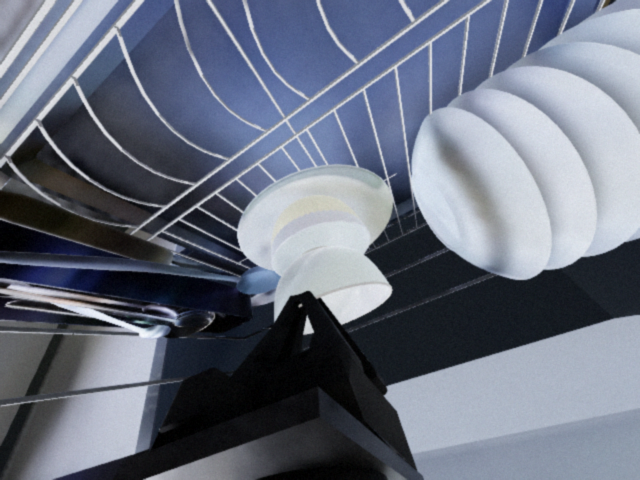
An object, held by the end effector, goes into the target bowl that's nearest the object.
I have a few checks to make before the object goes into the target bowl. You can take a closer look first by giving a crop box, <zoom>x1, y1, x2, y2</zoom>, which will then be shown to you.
<zoom>170, 150, 390, 370</zoom>
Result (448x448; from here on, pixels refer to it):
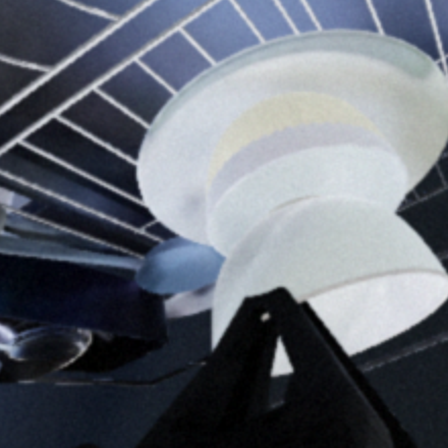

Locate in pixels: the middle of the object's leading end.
(300, 222)

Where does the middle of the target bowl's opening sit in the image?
(311, 214)

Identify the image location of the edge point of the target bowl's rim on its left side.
(216, 243)

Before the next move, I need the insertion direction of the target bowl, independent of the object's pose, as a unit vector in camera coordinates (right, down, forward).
[-0.26, -0.78, 0.57]

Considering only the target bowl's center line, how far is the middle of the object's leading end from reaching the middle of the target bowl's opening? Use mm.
2.2 mm

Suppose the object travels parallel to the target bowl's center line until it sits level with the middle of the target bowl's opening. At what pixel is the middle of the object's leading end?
(299, 218)

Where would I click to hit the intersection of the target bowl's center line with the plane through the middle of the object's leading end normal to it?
(312, 217)

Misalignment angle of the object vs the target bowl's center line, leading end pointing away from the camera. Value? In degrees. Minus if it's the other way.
0

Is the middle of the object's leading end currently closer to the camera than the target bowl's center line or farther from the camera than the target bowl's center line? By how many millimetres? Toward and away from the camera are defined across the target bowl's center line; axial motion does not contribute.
Hard to tell from this view: probably between 3.0 mm closer and 7.0 mm farther. A closer look or another angle would help.

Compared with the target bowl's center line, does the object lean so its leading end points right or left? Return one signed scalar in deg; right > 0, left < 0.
-2

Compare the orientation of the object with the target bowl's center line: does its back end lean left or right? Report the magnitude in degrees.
2° right
